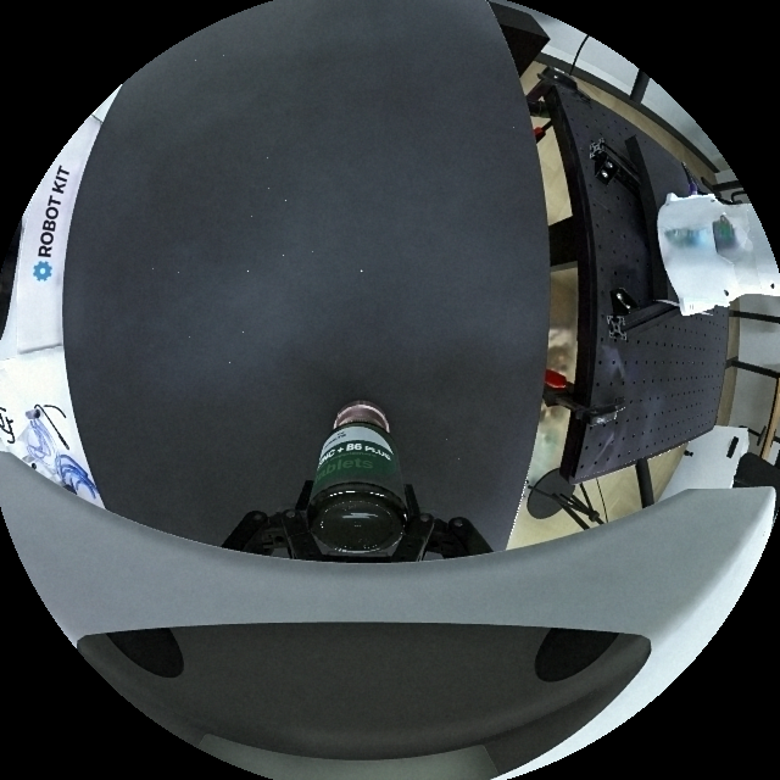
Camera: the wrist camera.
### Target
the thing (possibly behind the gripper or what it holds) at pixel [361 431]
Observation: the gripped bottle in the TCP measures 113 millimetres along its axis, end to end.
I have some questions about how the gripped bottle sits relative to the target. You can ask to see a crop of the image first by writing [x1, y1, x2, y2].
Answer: [230, 360, 420, 550]
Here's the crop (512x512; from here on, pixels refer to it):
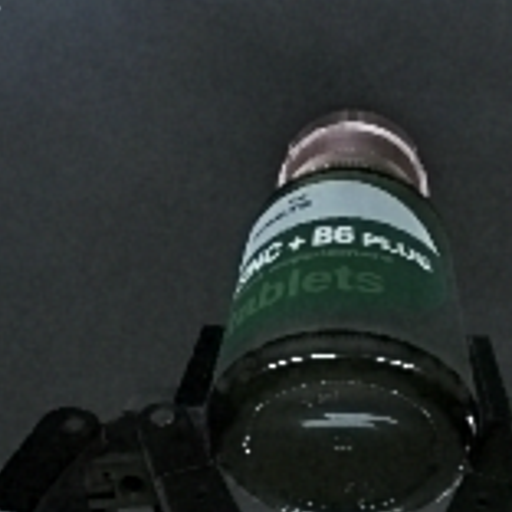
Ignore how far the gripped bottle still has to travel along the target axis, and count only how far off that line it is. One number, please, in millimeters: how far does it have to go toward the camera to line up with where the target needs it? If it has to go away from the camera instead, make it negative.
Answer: +4.2 mm
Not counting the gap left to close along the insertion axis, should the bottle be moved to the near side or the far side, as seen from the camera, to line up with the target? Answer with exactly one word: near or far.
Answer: near
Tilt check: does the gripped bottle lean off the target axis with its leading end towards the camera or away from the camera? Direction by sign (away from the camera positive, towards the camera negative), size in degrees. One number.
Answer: -6
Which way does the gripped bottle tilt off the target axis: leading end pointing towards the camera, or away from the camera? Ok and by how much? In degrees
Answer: 6° towards
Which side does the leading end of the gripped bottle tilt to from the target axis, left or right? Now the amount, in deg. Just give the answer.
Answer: 1° right
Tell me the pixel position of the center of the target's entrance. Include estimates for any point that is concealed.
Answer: (352, 194)
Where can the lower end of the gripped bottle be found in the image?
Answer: (350, 210)
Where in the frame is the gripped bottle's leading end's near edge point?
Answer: (351, 148)
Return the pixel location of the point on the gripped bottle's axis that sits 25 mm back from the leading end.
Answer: (349, 248)
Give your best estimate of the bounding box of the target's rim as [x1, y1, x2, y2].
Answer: [284, 130, 419, 255]
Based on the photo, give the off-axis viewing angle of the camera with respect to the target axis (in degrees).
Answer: 22
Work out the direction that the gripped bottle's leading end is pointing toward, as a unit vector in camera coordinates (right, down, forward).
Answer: [-0.07, -0.34, 0.94]
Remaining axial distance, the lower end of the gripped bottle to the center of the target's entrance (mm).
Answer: Can't tell exactly from this far: probably 0 to 20 mm. A closer look would settle it.
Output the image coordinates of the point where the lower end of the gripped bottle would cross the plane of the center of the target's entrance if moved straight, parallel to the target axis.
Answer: (350, 205)
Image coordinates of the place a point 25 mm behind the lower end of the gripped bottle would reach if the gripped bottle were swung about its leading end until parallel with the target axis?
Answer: (350, 241)
